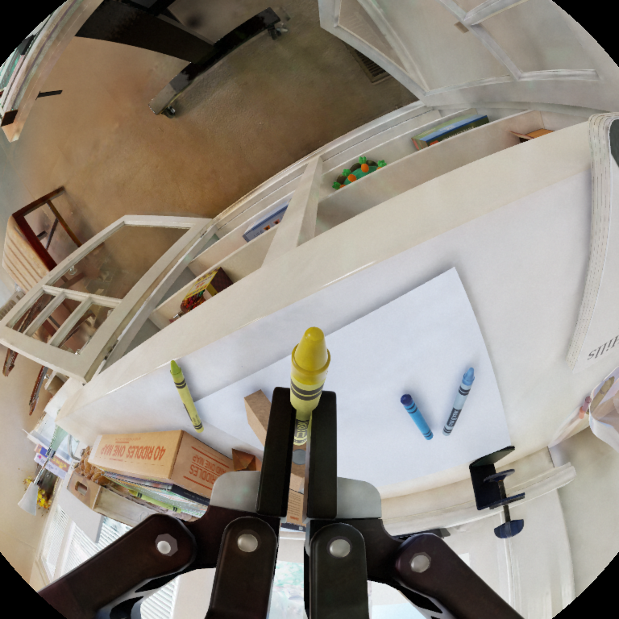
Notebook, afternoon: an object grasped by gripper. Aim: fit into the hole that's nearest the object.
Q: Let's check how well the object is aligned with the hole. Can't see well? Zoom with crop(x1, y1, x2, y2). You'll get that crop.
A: crop(220, 380, 320, 480)
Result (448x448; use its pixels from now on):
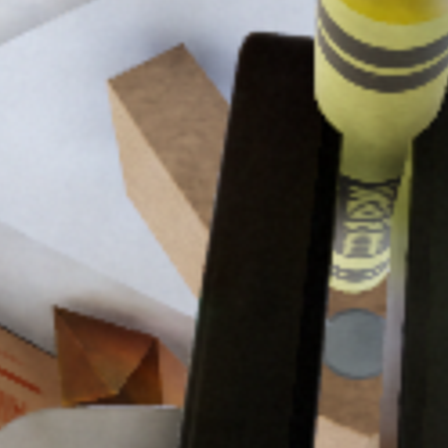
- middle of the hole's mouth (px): (357, 343)
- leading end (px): (352, 257)
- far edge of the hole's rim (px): (362, 313)
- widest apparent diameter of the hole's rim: 70 px
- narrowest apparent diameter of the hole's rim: 62 px
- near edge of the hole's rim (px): (351, 374)
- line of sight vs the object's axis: 11.2 deg
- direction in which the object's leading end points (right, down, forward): [-0.07, 0.62, 0.78]
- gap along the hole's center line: 0.0277 m
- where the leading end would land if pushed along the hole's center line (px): (337, 342)
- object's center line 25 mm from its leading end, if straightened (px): (371, 146)
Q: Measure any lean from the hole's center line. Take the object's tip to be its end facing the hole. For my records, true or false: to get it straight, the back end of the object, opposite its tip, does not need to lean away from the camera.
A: False
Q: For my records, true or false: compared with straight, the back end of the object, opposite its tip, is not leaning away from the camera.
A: True
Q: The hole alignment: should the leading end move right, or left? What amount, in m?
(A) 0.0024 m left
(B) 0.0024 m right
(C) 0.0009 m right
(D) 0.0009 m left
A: B
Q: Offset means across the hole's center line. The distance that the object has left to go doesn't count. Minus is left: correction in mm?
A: 2.4 mm
